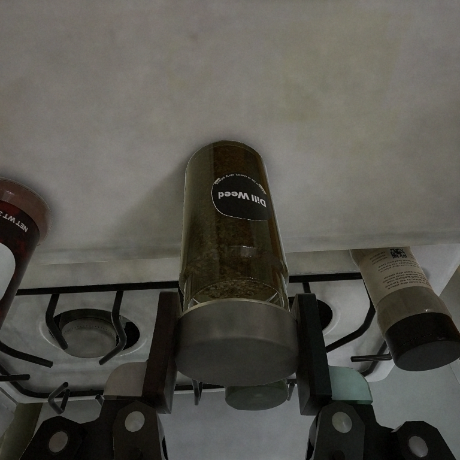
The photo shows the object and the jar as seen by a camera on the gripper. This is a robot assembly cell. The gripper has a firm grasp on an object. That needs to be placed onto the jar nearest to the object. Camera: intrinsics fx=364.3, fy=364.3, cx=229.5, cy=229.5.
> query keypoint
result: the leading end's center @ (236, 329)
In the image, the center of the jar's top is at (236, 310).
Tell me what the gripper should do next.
Tilt the object's tail end 4 degrees right and 5 degrees towards the camera, pivoting on its leading end. Move the object 0.4 cm towards the camera. Then push it straight on.
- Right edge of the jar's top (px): (289, 306)
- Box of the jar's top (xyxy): [183, 277, 288, 337]
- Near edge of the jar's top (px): (233, 277)
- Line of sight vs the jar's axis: 57 degrees
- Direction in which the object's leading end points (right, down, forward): [0.01, -0.75, 0.66]
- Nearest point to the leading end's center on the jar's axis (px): (237, 322)
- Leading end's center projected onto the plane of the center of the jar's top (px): (235, 316)
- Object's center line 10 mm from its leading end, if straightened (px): (238, 354)
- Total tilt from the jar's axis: 6 degrees
